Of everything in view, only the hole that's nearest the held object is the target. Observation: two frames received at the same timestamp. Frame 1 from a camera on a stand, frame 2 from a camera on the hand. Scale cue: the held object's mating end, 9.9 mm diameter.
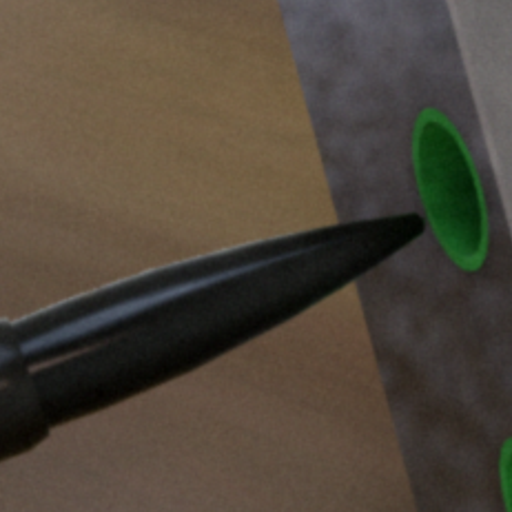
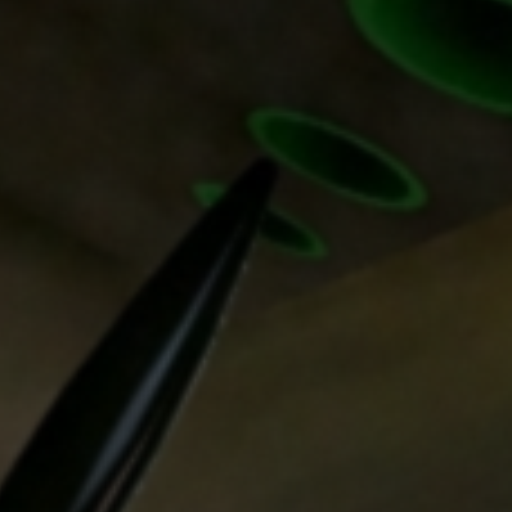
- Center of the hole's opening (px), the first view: (448, 189)
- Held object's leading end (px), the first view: (424, 220)
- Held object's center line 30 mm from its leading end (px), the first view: (116, 341)
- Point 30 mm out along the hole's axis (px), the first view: (127, 283)
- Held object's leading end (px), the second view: (272, 157)
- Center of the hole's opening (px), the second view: (334, 160)
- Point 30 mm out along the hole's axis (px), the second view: (151, 496)
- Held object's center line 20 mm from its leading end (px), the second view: (141, 369)
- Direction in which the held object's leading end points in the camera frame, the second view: [0.52, -0.85, -0.08]
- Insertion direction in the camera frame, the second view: [0.48, -0.88, 0.01]
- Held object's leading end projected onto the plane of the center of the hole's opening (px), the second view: (281, 141)
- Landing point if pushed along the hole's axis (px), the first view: (439, 216)
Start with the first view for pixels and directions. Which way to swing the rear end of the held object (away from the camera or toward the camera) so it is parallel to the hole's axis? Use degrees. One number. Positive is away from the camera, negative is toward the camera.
-2.9
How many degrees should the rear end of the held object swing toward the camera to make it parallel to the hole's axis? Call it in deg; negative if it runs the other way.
2.9
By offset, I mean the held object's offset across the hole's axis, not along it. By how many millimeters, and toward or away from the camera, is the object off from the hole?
4 mm away from the camera.
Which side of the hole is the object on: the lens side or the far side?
the far side
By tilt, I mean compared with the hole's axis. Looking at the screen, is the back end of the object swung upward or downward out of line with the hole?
downward
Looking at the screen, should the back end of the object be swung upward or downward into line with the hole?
upward
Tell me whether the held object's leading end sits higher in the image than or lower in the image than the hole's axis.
Lower
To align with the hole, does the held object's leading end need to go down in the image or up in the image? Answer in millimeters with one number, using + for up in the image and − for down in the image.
2
